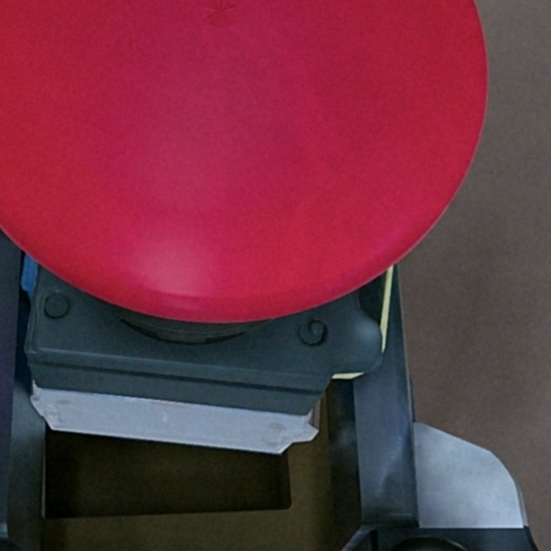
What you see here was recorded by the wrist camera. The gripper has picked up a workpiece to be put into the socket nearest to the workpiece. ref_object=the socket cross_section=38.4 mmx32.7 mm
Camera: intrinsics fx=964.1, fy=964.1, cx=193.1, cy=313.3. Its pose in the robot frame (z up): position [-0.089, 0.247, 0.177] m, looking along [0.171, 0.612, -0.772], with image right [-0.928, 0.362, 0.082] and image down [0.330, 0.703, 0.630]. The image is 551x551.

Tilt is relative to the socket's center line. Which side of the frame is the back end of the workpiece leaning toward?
Left

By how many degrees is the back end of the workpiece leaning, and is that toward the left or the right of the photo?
2°, toward the left.

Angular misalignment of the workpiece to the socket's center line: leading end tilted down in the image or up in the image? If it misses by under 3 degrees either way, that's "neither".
neither

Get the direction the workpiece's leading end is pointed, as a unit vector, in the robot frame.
[0.32, 0.78, -0.54]

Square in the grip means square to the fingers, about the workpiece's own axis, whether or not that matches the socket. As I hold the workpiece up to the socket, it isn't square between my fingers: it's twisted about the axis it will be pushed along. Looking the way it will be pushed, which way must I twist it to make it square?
Counterclockwise

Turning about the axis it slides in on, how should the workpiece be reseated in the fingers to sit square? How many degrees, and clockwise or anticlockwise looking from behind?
6 degrees anticlockwise

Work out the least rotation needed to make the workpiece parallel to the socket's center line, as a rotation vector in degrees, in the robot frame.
[-1, -1, -2]

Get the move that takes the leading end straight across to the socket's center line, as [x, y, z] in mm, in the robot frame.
[2.3, 2.5, 4.8]

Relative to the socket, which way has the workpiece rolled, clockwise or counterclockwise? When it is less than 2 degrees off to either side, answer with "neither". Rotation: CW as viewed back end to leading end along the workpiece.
clockwise

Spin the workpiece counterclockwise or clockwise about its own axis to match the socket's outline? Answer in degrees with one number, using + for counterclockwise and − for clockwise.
8

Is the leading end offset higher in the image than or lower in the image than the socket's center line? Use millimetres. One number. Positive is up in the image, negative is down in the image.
5.8

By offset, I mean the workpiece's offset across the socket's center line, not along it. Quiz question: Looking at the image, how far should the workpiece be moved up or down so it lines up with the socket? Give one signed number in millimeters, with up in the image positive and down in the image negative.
-5.8 mm

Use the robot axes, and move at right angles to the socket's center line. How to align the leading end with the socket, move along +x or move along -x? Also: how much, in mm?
+x, 2.3 mm

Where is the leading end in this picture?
(176, 348)

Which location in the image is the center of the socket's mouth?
(163, 408)

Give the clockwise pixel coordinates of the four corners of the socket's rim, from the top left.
(40, 312), (276, 307), (292, 509), (40, 519)

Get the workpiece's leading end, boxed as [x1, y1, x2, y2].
[52, 247, 291, 456]

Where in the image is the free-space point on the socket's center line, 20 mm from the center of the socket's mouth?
(172, 378)

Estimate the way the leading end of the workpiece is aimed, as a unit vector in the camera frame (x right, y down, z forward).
[-0.05, 0.31, 0.95]

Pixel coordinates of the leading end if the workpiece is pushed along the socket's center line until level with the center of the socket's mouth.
(169, 373)

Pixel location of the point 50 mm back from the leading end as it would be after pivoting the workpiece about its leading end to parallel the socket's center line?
(214, 210)
